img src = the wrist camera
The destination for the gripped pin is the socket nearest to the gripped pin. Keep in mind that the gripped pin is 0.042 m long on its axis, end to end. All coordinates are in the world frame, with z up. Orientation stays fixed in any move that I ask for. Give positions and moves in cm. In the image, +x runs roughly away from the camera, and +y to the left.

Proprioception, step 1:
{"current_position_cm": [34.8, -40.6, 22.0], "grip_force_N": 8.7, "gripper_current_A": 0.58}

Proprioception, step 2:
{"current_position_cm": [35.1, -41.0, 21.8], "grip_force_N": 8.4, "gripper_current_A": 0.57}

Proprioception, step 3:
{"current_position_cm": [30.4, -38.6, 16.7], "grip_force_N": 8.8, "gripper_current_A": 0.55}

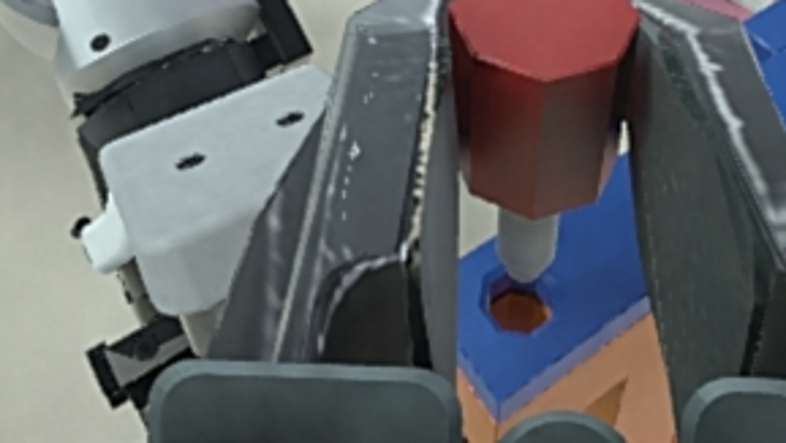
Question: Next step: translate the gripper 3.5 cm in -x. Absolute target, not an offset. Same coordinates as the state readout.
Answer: [26.9, -38.6, 16.7]
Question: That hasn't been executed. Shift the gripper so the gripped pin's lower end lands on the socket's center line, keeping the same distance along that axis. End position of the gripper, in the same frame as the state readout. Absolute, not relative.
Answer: [30.4, -38.6, 16.7]
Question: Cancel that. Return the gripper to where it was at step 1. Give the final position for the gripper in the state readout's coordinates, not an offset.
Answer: [34.8, -40.6, 22.0]
